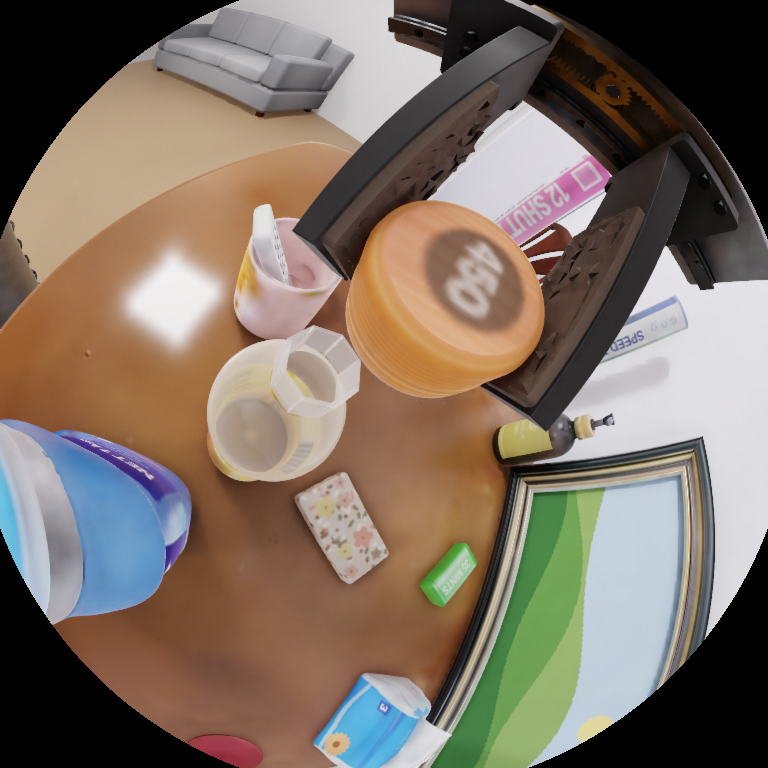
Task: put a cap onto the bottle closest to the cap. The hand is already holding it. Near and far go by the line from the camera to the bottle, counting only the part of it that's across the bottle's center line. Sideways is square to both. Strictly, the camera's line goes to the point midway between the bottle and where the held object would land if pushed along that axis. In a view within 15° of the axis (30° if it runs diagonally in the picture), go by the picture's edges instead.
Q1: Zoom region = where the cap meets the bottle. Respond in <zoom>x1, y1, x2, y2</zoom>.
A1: <zoom>200, 150, 530, 480</zoom>
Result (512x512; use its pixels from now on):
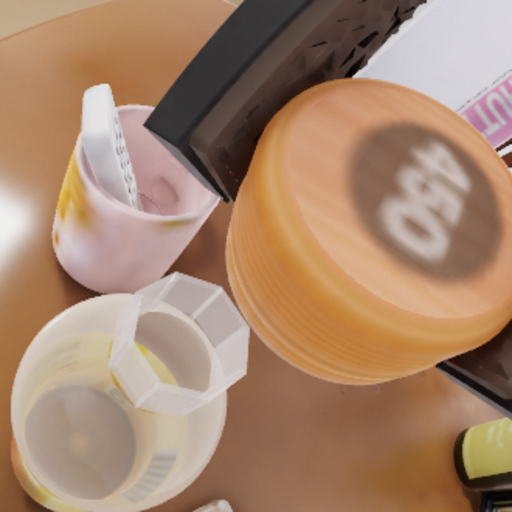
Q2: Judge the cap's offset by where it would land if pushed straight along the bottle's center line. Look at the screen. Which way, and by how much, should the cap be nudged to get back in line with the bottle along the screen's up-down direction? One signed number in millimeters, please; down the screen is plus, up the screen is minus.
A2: -6 mm
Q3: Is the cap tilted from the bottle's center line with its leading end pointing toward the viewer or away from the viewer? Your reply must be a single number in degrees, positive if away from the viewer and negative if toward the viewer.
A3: 21
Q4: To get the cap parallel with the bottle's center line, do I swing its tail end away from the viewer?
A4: Yes
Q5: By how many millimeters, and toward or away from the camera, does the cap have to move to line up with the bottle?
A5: 2 mm toward the camera.
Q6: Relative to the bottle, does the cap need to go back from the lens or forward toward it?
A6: Forward toward the lens, 2 mm.
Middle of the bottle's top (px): [191, 333]
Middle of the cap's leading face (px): [349, 262]
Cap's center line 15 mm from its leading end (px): [403, 206]
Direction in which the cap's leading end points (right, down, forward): [-0.24, 0.18, 0.96]
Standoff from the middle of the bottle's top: 38 mm
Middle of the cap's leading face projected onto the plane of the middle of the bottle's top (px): [218, 355]
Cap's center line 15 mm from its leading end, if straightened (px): [438, 201]
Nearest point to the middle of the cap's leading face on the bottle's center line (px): [312, 227]
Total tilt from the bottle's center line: 23°
